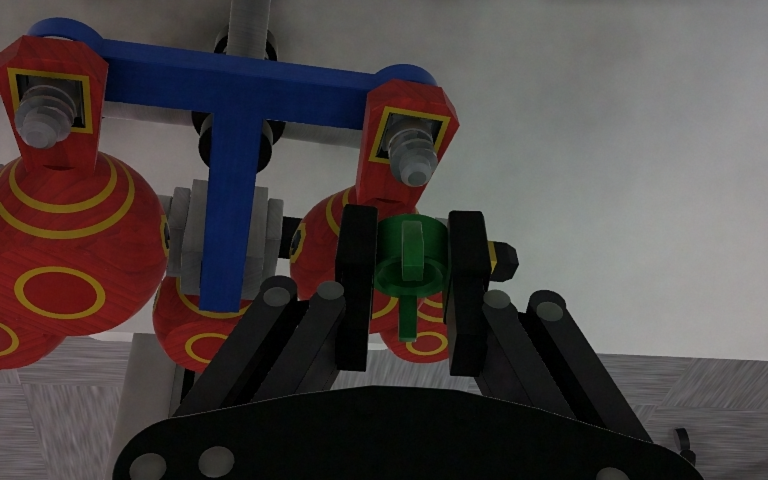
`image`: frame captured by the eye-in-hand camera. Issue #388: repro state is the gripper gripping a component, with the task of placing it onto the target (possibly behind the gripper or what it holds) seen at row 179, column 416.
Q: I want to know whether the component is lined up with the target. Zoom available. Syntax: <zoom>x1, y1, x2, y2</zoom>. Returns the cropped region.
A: <zoom>310, 120, 560, 370</zoom>
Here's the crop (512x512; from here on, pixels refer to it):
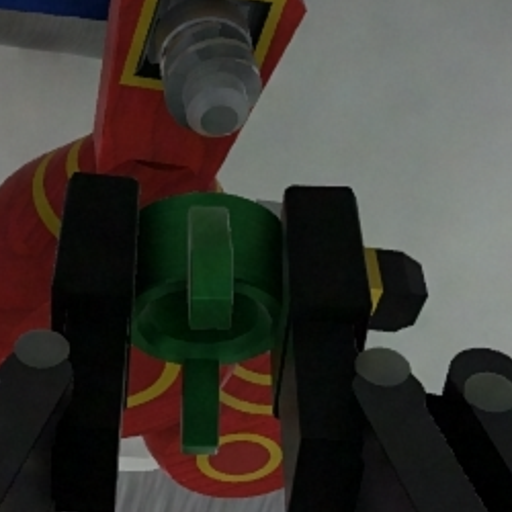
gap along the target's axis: 11 mm

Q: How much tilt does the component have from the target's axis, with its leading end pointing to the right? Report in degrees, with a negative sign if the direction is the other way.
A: 6

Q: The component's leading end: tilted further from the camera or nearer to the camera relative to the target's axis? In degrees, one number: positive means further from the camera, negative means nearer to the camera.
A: -10

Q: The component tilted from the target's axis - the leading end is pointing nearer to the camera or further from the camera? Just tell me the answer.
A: nearer
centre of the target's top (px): (217, 122)
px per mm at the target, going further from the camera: 6.9

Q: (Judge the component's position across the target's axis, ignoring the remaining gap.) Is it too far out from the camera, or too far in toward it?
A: Too far out from the camera, 7 mm.

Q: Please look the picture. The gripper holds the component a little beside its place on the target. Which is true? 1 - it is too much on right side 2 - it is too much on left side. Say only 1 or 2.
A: 2

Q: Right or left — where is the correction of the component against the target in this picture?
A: Right
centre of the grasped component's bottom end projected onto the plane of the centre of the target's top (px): (195, 171)
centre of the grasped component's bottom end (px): (204, 237)
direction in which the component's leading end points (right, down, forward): [0.02, -0.82, 0.57]
